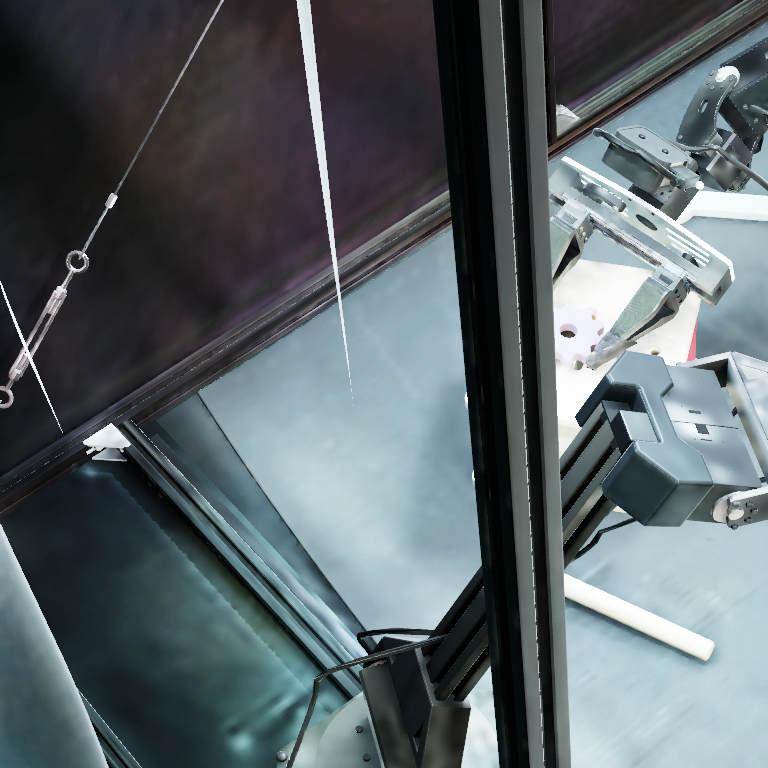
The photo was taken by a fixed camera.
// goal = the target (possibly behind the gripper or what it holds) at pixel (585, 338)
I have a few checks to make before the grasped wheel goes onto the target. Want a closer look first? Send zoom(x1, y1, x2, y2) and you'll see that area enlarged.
zoom(328, 200, 768, 640)
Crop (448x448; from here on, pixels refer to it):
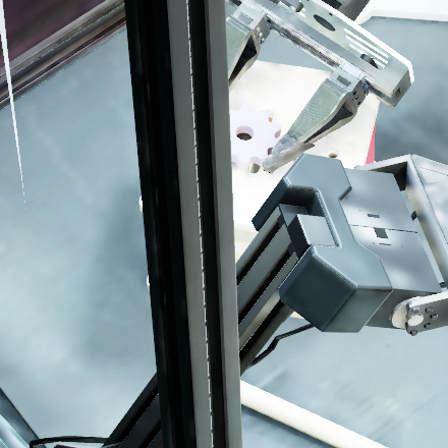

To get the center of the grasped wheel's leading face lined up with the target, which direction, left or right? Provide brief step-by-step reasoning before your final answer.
Leading end at (243, 140), target at (262, 141)
Gap along the axis ≈ 9.9 mm
Pushed straight on, it lands at (244, 148)
Its miss has a component of 18.6 px left
Scale that way ≈ 1.39 px/mm
Offset = 18.6 / 1.39 = 13.4 mm
So: right

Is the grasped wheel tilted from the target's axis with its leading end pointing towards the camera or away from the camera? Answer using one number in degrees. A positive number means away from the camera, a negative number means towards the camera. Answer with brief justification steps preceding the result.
If it were straight, the grasped wheel would be seen about 38° from end-on
It's seen about 37° from end-on
Its tail end leans 38 - 37 = 1° towards the camera, so its leading end points away from the camera
So: 1

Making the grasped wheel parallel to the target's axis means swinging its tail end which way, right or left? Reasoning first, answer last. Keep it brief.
Leading end at (243, 140)
10 mm back along its center line: (244, 131)
If it were straight, that would be at (243, 131)
The difference has a component of 1.5 px right
At about 1.4 px/mm, that's 1.5 / 1.4 = 1.1 mm
Its tail end leans asin(1.1 / 10) = 6° that way, so its leading end points left
So: left

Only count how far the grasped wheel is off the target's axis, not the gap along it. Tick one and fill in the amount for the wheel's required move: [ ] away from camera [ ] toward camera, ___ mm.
Away from camera, 6.0 mm

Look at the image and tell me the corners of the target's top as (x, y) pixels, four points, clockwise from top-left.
(184, 48), (384, 78), (345, 240), (137, 206)

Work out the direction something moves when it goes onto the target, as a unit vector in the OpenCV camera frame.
[0.08, 0.60, 0.79]

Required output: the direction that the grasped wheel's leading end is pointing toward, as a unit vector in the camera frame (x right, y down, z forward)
[-0.03, 0.58, 0.81]
